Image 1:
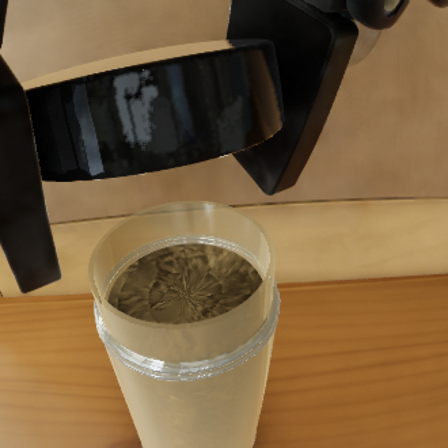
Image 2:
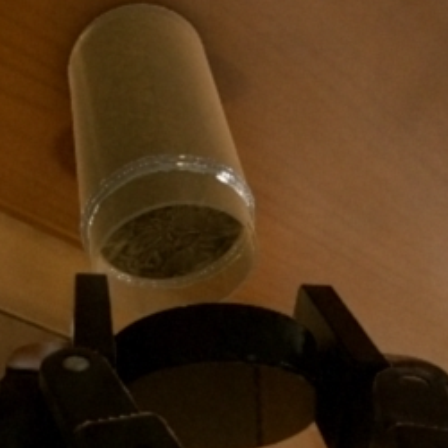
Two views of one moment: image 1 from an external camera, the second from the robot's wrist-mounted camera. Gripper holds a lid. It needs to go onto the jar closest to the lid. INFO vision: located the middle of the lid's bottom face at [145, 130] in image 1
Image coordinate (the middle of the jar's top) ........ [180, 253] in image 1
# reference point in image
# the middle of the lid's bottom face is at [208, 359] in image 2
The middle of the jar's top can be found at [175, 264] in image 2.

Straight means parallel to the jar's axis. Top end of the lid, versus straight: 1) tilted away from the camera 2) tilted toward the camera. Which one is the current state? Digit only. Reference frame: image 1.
1
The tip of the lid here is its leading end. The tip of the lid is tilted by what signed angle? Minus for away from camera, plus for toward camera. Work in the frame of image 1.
+10°
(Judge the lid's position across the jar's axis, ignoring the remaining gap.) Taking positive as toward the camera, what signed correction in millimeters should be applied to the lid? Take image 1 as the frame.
-2 mm
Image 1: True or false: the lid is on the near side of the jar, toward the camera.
True
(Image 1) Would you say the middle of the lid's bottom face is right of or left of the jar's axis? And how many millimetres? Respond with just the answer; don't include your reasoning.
left, 2 mm
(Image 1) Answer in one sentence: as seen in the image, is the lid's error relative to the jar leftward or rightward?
Its error is leftward.
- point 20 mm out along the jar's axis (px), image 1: [166, 170]
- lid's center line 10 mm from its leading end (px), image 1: [132, 71]
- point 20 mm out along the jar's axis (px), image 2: [188, 328]
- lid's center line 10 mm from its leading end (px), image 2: [212, 403]
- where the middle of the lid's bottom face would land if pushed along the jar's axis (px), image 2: [187, 261]
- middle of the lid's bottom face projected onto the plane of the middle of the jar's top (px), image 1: [171, 261]
